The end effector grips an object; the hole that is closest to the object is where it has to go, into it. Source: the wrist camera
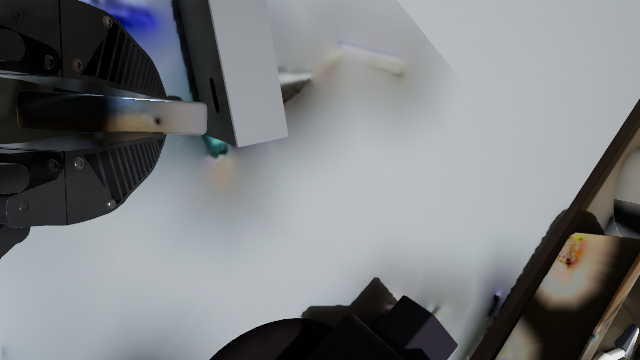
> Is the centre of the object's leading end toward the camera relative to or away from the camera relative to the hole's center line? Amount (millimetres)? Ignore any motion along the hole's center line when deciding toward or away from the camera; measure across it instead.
Unclear from this view: probably between 13.0 mm toward and 3.0 mm toward. I'd look again from closer, or from another side.
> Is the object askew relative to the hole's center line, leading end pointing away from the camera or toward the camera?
away
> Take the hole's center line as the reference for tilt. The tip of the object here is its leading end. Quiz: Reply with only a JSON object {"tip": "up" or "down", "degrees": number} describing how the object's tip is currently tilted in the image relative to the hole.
{"tip": "down", "degrees": 12.7}
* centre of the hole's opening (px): (214, 95)
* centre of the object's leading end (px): (206, 119)
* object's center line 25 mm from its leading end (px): (150, 116)
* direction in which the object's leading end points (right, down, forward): [0.86, -0.03, 0.51]
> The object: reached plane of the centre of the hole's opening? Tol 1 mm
no
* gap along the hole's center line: 7.1 mm
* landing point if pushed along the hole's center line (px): (221, 116)
